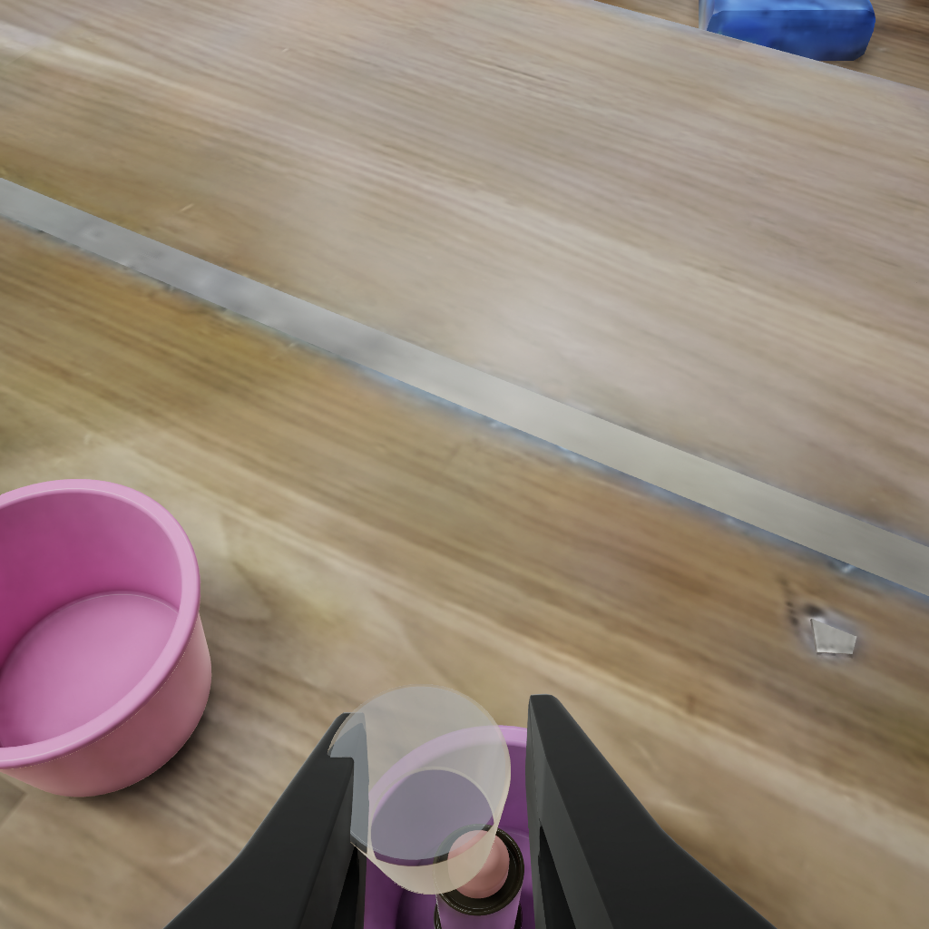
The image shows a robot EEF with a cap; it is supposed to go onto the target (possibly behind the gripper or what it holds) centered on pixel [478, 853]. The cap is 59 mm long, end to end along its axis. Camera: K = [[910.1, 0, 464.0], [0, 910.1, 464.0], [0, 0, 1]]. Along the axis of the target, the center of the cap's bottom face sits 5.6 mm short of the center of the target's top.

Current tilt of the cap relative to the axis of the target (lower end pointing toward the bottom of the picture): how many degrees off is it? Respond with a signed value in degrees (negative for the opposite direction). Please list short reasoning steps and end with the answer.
Lower end at (432, 829)
50 mm back along its center line: (426, 781)
If it were straight, that would be at (422, 716)
The difference has a component of 63.3 px toward the bottom of the picture
At about 8.48 px/mm, that's 63.3 / 8.48 = 7.5 mm
Its upper end leans asin(7.5 / 50) = 9° that way, so its lower end points toward the top of the picture
=> -9

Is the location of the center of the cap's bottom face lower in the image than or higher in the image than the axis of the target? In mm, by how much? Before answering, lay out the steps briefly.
Lower end at (432, 829), target at (478, 853)
Gap along the axis ≈ 5.6 mm
Pushed straight on, it lands at (433, 838)
Its miss has a component of 14.9 px toward the top of the picture
Scale that way ≈ 6.3 px/mm
Offset = 14.9 / 6.3 = 2.4 mm
=> Higher, 2.4 mm

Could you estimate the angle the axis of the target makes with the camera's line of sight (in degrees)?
13°
